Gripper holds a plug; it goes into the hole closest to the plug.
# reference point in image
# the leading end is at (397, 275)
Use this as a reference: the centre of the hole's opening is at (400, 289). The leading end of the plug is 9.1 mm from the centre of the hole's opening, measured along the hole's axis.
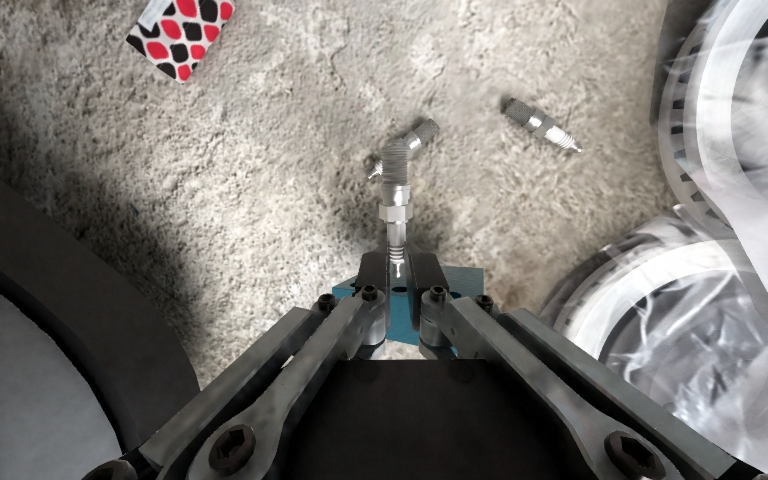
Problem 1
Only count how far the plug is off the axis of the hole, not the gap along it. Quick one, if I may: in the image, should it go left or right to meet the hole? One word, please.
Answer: right
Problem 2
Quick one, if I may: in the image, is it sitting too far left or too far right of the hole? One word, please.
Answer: left
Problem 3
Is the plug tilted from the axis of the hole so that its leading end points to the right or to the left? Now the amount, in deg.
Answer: 0 deg
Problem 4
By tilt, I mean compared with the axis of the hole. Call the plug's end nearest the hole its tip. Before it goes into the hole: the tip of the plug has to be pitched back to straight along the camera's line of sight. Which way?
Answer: Toward the lens
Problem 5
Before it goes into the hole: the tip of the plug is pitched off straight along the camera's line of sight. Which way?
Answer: Away from the lens
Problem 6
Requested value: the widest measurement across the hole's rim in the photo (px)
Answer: 18 px
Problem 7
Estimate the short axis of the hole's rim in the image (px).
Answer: 6 px
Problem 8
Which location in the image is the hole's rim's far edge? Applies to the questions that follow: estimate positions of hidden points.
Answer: (400, 286)
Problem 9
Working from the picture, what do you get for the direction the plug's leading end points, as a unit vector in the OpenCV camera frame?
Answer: [0.04, 0.94, 0.33]
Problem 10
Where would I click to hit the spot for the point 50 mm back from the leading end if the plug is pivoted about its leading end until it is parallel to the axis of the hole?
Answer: (395, 192)
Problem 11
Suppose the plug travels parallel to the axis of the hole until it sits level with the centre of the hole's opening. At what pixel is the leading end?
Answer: (397, 289)
